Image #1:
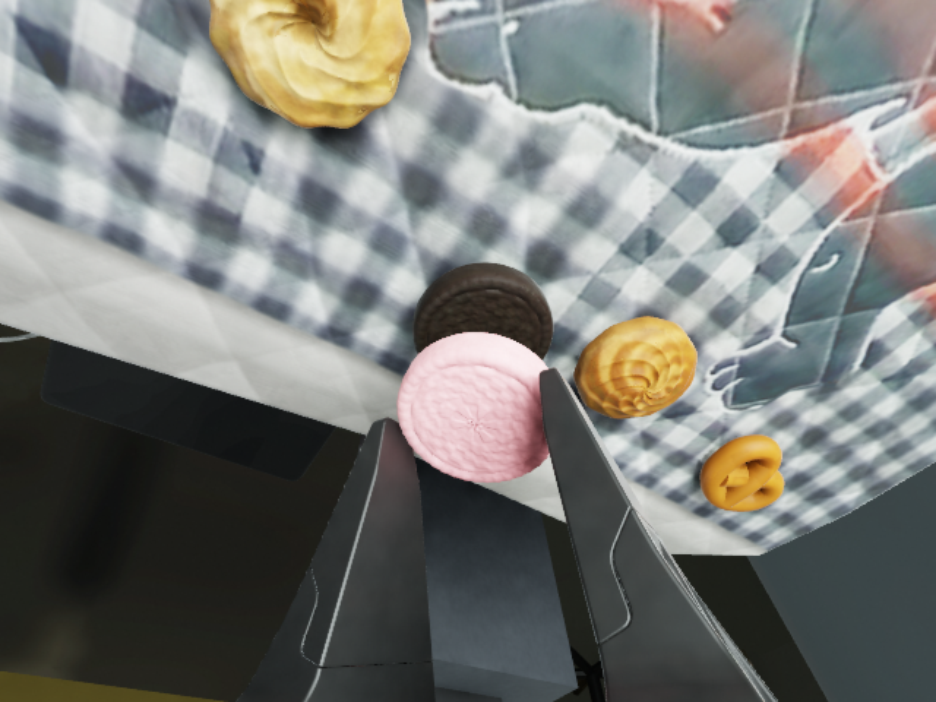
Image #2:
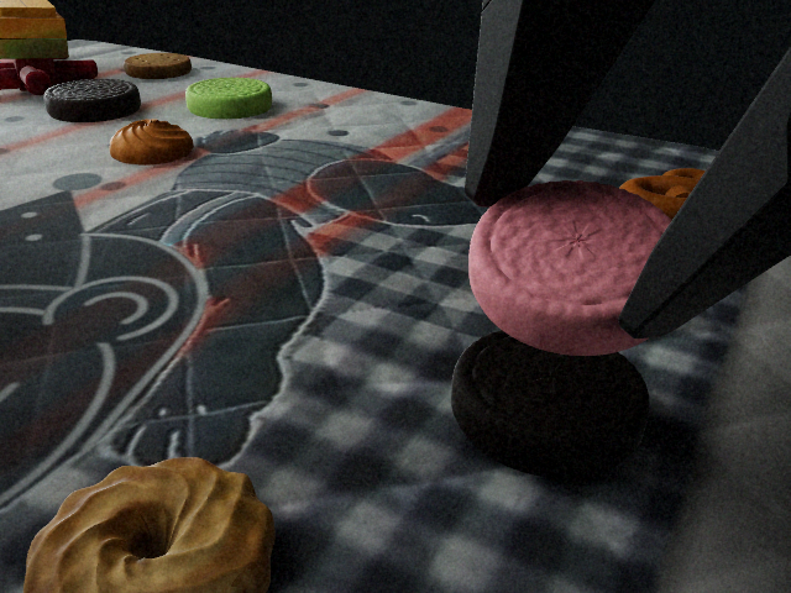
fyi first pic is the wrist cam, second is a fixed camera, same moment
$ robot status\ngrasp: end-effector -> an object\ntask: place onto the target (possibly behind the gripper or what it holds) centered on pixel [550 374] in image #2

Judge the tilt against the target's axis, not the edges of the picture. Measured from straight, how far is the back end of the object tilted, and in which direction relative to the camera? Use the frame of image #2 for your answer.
16°, toward the camera
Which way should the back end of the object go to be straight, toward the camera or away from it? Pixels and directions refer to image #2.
Away from the camera, by 16°.
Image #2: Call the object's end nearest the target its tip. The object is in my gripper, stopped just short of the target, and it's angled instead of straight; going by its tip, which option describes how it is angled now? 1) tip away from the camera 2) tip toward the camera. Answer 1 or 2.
1
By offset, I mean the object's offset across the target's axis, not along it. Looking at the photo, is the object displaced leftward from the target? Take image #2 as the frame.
No
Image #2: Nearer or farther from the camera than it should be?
nearer
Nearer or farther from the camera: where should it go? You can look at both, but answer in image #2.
farther
